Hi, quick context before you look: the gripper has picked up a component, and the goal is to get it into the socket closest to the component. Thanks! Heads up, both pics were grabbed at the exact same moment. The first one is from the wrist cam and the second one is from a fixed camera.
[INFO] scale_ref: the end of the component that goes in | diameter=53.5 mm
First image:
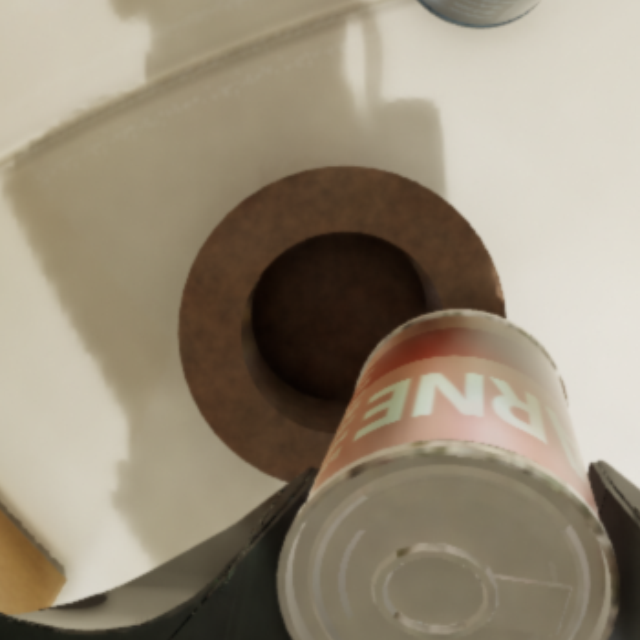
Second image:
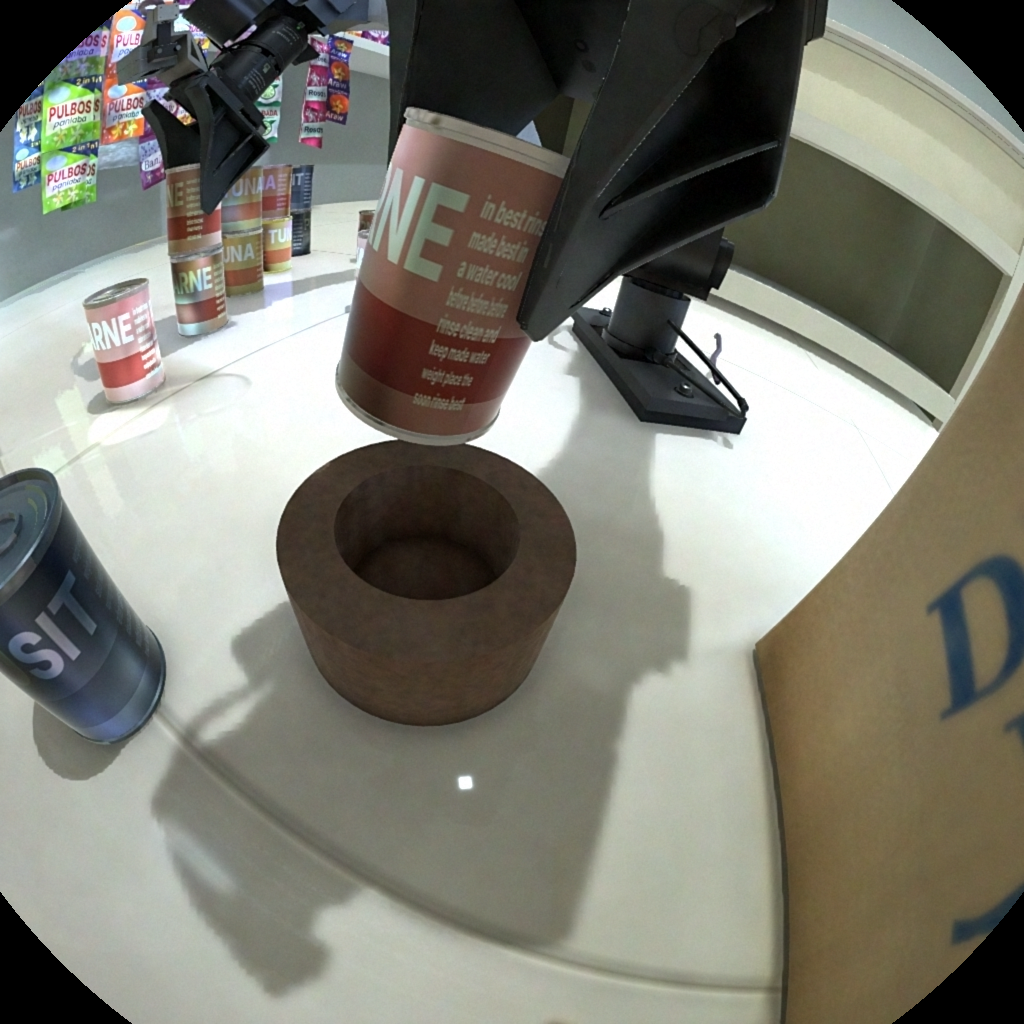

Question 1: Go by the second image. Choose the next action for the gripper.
Swing the component's tail end 11° left and 7° to the far side, pivoting on its leading end. Move the component 5.2 mm right and 30.8 mm to the near side. Then push it straight in.
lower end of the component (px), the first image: (460, 413)
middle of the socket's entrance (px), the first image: (343, 335)
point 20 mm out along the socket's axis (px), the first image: (347, 350)
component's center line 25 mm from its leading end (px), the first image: (457, 455)
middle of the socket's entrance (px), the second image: (427, 522)
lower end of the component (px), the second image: (418, 388)
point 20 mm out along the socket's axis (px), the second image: (430, 470)
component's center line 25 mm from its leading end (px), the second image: (441, 319)
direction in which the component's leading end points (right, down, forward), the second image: [-0.37, 0.62, 0.69]
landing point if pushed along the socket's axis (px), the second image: (414, 460)
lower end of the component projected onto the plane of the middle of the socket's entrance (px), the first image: (440, 384)
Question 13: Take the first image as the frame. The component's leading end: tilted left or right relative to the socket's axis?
right
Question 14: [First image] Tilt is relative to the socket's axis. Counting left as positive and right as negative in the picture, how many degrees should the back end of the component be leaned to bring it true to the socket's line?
-13°
